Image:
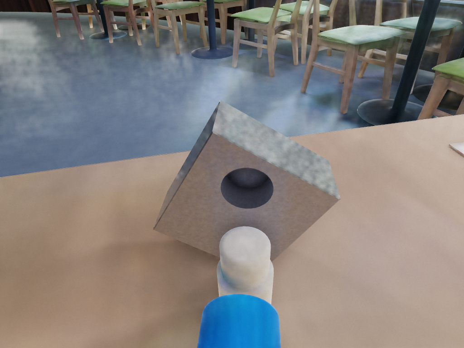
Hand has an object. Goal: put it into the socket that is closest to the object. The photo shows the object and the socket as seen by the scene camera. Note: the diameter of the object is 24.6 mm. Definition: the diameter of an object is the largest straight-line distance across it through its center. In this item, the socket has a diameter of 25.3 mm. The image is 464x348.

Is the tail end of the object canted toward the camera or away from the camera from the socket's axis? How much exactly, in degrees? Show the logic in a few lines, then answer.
If it were straight, the object would be seen about 62° from end-on
It's seen about 58° from end-on
Its tail end leans 62 - 58 = 4° toward the camera, so its leading end points away from the camera
Final answer: Toward, 4°
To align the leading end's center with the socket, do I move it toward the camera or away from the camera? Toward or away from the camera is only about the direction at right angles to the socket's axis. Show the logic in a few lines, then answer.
Leading end at [240, 318], socket at [246, 189]
Gap along the axis ≈ 62.8 mm
Pushed straight in, it lands at [247, 192]
Its miss has a component of 2.9 px away from the camera
Scale that way ≈ 1.6 px/mm
Offset = 2.9 / 1.6 = 1.8 mm
Final answer: Toward
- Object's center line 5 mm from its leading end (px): [239, 333]
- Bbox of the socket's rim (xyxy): [220, 167, 273, 208]
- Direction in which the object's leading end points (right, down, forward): [0.07, -0.54, 0.84]
